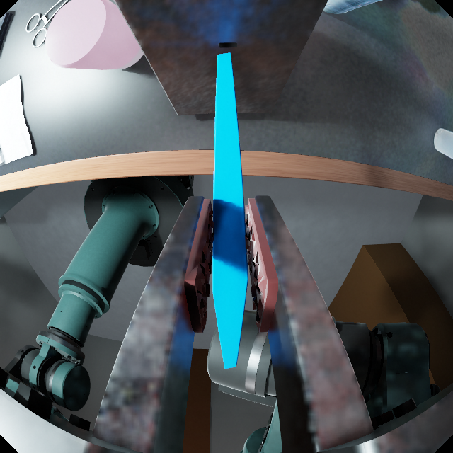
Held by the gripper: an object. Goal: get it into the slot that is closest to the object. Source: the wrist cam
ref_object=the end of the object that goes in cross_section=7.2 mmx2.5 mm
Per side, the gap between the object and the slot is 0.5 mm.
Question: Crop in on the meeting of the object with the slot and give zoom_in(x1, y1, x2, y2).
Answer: zoom_in(160, 30, 260, 130)
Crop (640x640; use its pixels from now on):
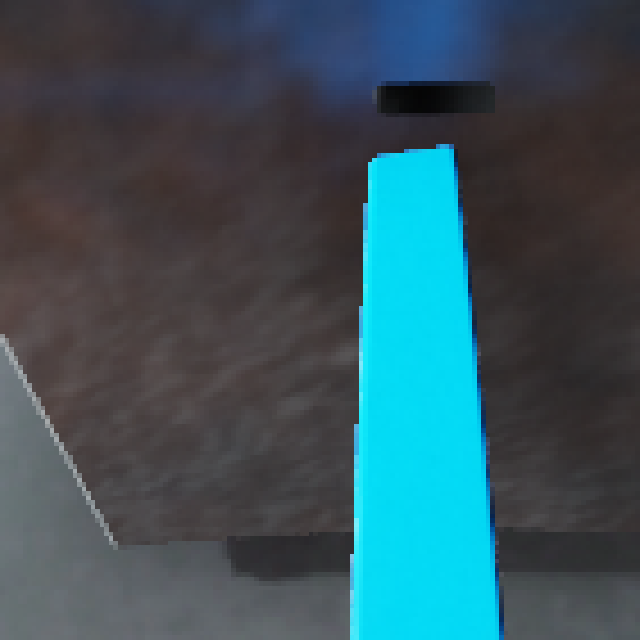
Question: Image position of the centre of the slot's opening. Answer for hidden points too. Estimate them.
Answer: [435, 98]
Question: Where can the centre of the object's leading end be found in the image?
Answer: [413, 156]
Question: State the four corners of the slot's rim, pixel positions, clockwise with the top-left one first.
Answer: [373, 83], [497, 82], [495, 114], [375, 115]
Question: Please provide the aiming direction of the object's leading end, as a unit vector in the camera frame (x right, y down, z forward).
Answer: [-0.02, -1.00, -0.06]
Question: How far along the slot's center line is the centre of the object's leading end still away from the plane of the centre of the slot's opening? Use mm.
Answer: 3.4 mm
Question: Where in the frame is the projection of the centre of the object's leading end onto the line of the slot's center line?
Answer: [436, 130]
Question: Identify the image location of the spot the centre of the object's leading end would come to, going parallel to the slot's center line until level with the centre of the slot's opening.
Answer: [412, 124]
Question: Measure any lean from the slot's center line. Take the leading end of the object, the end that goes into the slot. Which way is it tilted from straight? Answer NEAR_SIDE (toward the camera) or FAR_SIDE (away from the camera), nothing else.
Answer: FAR_SIDE
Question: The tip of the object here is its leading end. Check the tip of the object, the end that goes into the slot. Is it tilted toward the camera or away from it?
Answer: Away from it
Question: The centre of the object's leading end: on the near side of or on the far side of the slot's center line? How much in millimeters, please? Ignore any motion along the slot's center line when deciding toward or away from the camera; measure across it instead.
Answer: far side, 2.9 mm
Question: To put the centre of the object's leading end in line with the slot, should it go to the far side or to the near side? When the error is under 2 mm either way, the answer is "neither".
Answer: near side
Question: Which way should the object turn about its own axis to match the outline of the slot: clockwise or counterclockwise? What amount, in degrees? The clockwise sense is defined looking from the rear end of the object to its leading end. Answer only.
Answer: clockwise, 1 degree
